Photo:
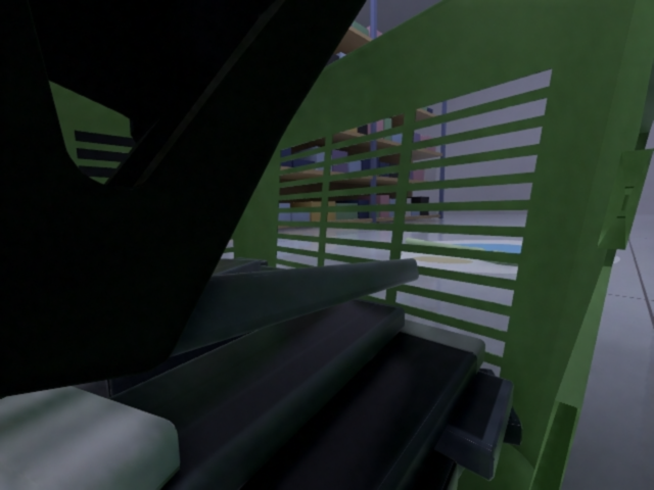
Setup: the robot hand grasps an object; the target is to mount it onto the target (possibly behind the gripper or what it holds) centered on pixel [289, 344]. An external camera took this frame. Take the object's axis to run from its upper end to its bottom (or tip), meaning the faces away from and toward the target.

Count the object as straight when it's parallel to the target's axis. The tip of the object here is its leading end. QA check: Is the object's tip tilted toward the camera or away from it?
The tip is tilted 14.2° toward the camera.
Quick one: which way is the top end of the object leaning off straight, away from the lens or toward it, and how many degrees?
Away from the lens, 14.2°
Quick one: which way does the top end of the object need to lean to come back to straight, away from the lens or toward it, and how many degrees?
Toward the lens, 14.2°
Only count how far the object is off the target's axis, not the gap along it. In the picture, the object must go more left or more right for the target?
More left
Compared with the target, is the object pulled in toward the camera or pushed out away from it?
Pulled in
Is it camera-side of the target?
Yes.
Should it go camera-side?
No.
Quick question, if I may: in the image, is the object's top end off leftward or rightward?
It is off 5.3° leftward.
